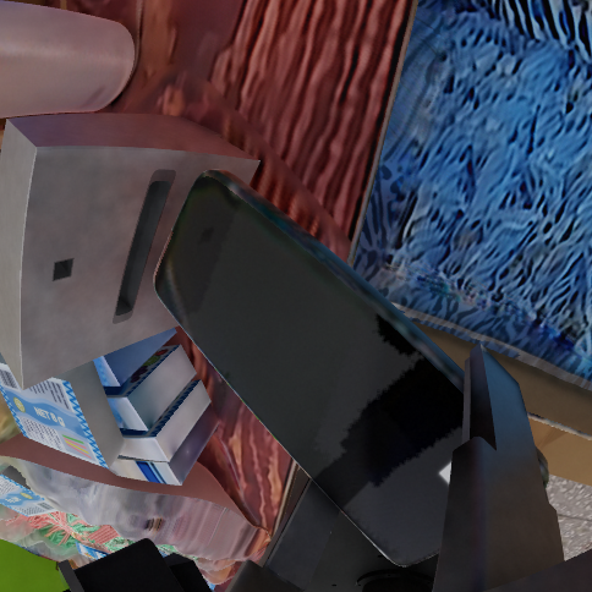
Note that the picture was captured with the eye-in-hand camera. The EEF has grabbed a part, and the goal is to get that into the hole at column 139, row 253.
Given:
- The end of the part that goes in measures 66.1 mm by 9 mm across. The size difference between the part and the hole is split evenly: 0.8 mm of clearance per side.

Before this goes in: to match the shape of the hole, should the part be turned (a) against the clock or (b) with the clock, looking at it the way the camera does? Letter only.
b
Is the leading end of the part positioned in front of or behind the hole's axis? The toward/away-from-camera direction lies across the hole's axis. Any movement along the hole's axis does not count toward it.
In front
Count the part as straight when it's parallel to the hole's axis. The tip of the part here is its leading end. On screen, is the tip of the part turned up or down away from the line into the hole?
up
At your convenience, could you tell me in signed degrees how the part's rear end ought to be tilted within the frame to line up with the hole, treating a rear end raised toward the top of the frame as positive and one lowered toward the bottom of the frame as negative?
+5°
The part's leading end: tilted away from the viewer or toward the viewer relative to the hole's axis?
Toward
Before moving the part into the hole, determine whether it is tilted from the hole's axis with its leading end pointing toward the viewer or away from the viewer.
Toward
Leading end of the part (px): (177, 227)
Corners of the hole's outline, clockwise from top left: (151, 180), (172, 180), (132, 311), (114, 317)
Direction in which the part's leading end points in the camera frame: [-0.70, -0.71, 0.08]
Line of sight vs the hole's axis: 50°
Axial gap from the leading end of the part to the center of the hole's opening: 10.2 mm
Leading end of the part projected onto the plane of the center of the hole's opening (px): (163, 216)
